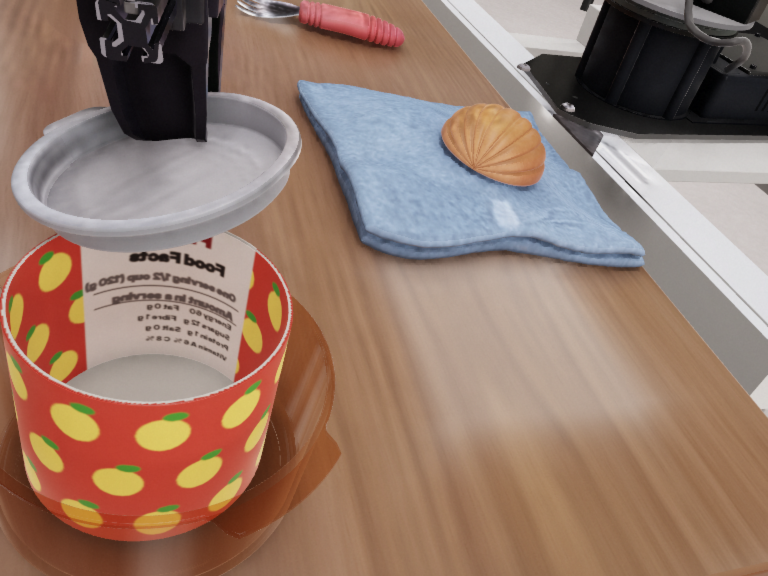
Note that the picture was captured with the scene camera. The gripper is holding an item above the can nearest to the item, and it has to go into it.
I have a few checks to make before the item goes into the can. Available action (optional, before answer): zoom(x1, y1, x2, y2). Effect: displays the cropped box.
zoom(0, 60, 440, 500)
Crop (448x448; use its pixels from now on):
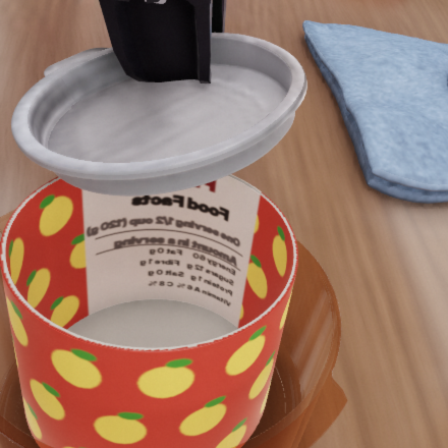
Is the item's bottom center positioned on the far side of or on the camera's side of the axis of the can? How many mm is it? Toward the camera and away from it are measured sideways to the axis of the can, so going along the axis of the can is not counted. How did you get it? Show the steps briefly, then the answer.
Bottom at x=174, y=124, can at x=160, y=240
Gap along the axis ≈ 10.9 mm
Pushed straight in, it lands at x=172, y=160
Its miss has a component of 80.4 px away from the camera
Scale that way ≈ 2.68 px/mm
Offset = 80.4 / 2.68 = 30.0 mm
Answer: 30.0 mm to the far side
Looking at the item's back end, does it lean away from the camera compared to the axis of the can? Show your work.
Bottom at x=174, y=124
10 mm back along its center line: x=163, y=87
If it were straight, that would be at x=176, y=88
The difference has a component of 1.5 px away from the camera
At about 2.21 px/mm, that's 1.5 / 2.21 = 0.7 mm
Its back end leans asin(0.7 / 10) = 4° that way, so its bottom points towards the camera
Answer: yes
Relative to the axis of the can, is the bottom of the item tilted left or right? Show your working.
Bottom at x=174, y=124
10 mm back along its center line: x=163, y=87
If it were straight, that would be at x=176, y=88
The difference has a component of 13.0 px left
At about 4.51 px/mm, that's 13.0 / 4.51 = 2.9 mm
Its back end leans asin(2.9 / 10) = 17° that way, so its bottom points right
Answer: right
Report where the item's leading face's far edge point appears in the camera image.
x=179, y=71
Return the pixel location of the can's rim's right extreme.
x=294, y=246
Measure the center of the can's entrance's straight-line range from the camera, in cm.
15.5 cm
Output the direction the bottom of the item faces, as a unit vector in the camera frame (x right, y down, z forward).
[0.04, 0.76, 0.65]
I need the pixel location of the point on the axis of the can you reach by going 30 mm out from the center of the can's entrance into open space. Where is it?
x=165, y=127
